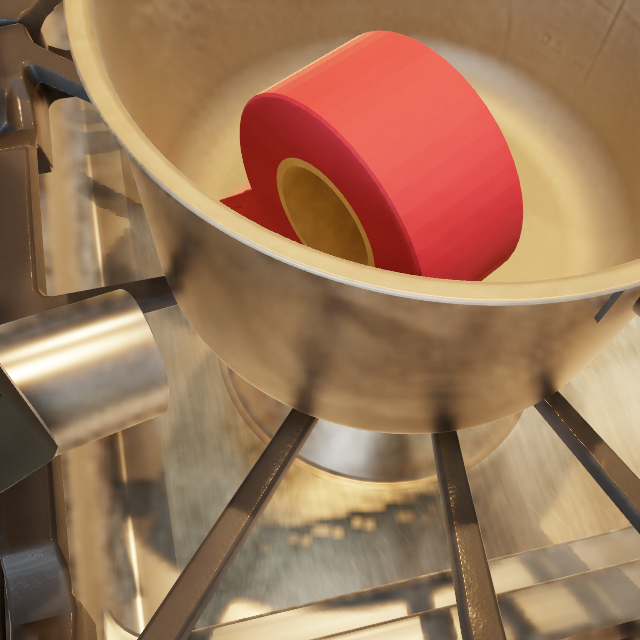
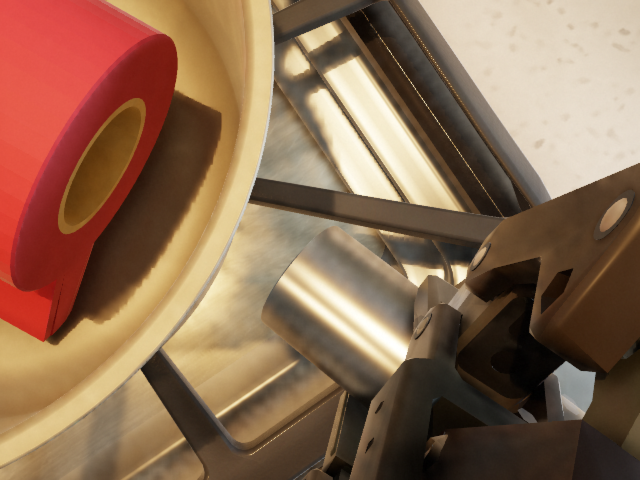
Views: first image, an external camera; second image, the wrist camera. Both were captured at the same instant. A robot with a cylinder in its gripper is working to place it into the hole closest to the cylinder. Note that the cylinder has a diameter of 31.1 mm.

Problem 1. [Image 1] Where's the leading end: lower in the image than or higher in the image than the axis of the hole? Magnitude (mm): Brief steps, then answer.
Leading end at (141, 351), hole at (323, 225)
Gap along the axis ≈ 57.0 mm
Pushed straight in, it lands at (324, 227)
Its miss has a component of 2.2 px toward the bottom of the picture
Scale that way ≈ 3.85 px/mm
Offset = 2.2 / 3.85 = 0.6 mm
So: Lower, 0.6 mm
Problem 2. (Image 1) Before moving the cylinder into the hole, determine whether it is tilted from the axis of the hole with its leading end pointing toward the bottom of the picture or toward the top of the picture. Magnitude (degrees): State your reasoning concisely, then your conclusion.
Leading end at (141, 351)
20 mm back along its center line: (57, 380)
If it were straight, that would be at (67, 401)
The difference has a component of 23.1 px toward the top of the picture
At about 4.46 px/mm, that's 23.1 / 4.46 = 5.2 mm
Its rear end leans asin(5.2 / 20) = 15° that way, so its leading end points toward the bottom of the picture
So: Down, 15°
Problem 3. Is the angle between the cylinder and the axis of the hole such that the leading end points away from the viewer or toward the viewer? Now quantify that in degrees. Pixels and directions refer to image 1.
Away, 8°
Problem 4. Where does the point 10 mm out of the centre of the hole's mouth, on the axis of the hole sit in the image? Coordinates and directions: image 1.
(294, 245)
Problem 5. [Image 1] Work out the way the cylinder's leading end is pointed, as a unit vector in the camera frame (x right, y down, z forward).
[0.83, -0.31, 0.46]
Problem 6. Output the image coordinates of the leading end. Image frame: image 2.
(300, 274)
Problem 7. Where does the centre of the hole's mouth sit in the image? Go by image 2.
(104, 166)
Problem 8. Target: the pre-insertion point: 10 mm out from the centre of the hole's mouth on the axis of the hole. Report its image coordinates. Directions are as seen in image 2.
(138, 186)
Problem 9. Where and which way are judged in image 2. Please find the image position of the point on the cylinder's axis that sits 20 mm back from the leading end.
(361, 322)
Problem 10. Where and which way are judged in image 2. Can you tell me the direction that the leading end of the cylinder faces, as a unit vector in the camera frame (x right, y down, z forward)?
[-0.77, -0.59, 0.24]
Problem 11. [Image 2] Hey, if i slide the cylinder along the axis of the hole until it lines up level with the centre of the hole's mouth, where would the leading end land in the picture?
(105, 165)
